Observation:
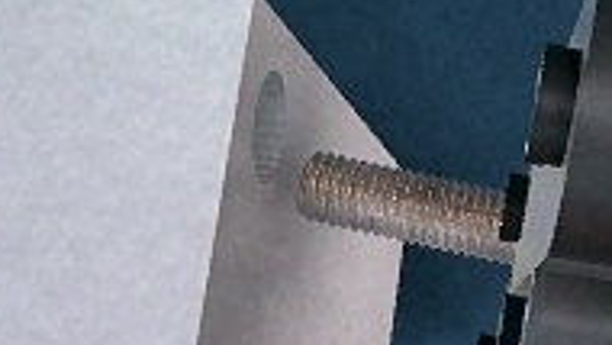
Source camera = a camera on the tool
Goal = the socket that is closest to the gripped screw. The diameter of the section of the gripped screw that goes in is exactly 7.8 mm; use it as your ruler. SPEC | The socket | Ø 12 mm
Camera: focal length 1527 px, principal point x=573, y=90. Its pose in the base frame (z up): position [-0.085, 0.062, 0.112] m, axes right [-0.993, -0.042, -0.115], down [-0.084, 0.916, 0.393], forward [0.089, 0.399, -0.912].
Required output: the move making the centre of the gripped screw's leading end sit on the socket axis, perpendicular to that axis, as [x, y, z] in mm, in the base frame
[0.0, -7.4, 2.0]
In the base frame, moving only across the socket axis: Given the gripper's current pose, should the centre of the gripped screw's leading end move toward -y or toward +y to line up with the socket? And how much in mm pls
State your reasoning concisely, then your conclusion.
Move toward the bottom of the picture ≈ -5.7 mm, along [0.00, 0.89, 0.45]
Move further from the camera ≈ -5.2 mm, along [0.00, 0.45, -0.89]
y: -5.7 × 0.89 + -5.2 × 0.45 = -7.4 mm
So: -y, 7.4 mm
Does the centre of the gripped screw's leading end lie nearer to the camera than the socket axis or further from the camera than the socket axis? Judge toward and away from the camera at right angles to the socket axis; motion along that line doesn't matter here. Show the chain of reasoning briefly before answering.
Leading end at x=304, y=183, socket at x=269, y=126
Gap along the axis ≈ 3.0 mm
Pushed straight in, it lands at x=277, y=181
Its miss has a component of 13.5 px further from the camera
Scale that way ≈ 2.61 px/mm
Offset = 13.5 / 2.61 = 5.2 mm
So: further
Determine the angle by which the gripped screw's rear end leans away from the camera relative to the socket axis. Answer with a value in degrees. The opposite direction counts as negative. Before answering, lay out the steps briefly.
If it were straight, the gripped screw would be seen about 75° from end-on
It's seen about 80° from end-on
Its rear end leans 80 - 75 = 5° further from the camera, so its leading end points nearer to the camera
So: 5
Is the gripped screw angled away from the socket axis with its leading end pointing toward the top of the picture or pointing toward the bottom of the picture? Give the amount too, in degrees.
up, 7 deg
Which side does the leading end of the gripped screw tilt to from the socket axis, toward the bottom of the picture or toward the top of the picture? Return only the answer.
up
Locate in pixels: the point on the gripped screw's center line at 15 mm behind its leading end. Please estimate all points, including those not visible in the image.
x=439, y=213
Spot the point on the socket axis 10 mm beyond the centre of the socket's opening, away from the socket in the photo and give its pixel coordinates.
x=362, y=134
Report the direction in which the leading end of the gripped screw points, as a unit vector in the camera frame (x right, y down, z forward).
[-0.98, -0.21, 0.02]
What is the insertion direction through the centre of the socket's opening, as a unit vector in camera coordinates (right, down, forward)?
[-0.99, -0.08, 0.09]
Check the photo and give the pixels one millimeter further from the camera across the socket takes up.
2.7
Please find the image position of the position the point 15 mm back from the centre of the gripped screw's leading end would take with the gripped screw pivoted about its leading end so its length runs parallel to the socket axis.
x=441, y=196
